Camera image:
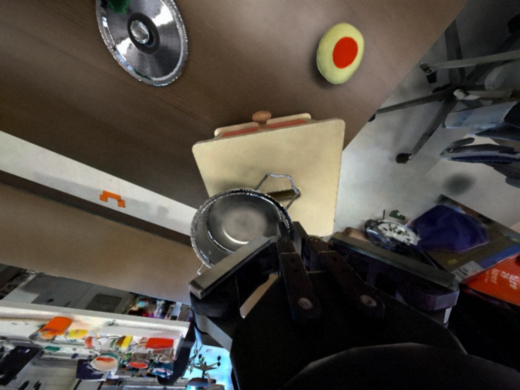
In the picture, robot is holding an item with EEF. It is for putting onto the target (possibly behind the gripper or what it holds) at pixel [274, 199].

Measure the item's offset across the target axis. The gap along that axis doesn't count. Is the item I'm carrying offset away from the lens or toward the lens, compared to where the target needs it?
It's offset away from the lens.
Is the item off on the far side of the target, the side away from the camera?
Yes
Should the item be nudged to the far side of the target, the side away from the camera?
No
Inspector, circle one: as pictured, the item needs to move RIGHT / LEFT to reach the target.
Right
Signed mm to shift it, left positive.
-35.9 mm
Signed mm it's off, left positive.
35.9 mm
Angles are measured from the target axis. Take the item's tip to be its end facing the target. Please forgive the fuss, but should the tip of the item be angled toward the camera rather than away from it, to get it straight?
Yes
